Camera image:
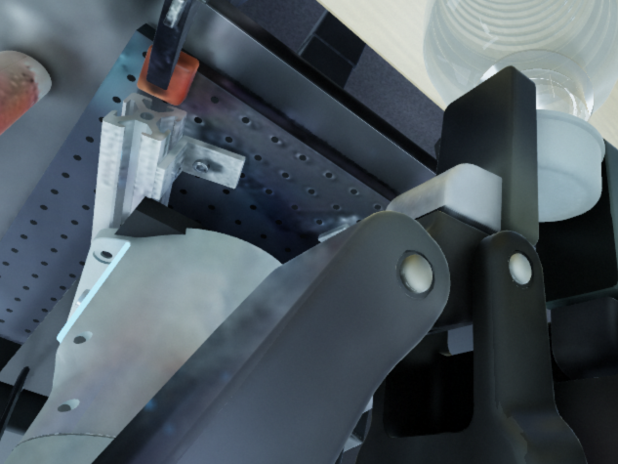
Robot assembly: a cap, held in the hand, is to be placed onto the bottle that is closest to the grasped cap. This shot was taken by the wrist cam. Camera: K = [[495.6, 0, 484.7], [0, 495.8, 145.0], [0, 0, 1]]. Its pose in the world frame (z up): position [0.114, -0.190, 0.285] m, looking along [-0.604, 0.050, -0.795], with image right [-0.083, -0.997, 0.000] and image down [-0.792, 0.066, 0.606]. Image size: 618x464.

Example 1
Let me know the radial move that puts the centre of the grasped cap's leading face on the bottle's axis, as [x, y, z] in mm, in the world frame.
[0.8, 0.0, 0.0]
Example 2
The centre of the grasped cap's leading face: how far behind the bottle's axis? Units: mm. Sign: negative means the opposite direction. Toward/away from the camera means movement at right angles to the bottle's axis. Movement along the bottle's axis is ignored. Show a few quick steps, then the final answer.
Leading end at (538, 148), bottle at (536, 132)
Gap along the axis ≈ 5.3 mm
Pushed straight on, it lands at (537, 135)
Its miss has a component of 2.9 px away from the viewer
Scale that way ≈ 3.45 px/mm
Offset = 2.9 / 3.45 = 0.8 mm
Answer: 0.8
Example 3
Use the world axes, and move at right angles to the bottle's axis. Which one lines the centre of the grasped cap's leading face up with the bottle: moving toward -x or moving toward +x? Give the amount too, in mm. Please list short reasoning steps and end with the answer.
Move to the right ≈ 0.0 mm, along [0.09, -1.00, 0.00]
Move away from the viewer ≈ -0.8 mm, along [-1.00, -0.09, 0.00]
x: 0.0 × 0.09 + -0.8 × -1.0 = 0.8 mm
Answer: 0.8 mm +x
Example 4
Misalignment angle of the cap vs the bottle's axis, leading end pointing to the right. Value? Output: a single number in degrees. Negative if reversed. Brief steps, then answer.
Leading end at (538, 148)
10 mm back along its center line: (537, 187)
If it were straight, that would be at (543, 178)
The difference has a component of 6.5 px to the left
At about 4.75 px/mm, that's 6.5 / 4.75 = 1.4 mm
Its rear end leans asin(1.4 / 10) = 8° that way, so its leading end points to the right
Answer: 8
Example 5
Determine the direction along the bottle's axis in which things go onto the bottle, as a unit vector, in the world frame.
[0.00, 0.00, -1.00]
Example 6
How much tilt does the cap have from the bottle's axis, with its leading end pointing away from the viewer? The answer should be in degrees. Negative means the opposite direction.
-17
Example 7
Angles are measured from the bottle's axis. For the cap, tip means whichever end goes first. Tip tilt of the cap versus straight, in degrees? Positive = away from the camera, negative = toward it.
-17°
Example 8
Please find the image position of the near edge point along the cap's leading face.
(530, 108)
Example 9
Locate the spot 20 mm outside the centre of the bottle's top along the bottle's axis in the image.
(545, 190)
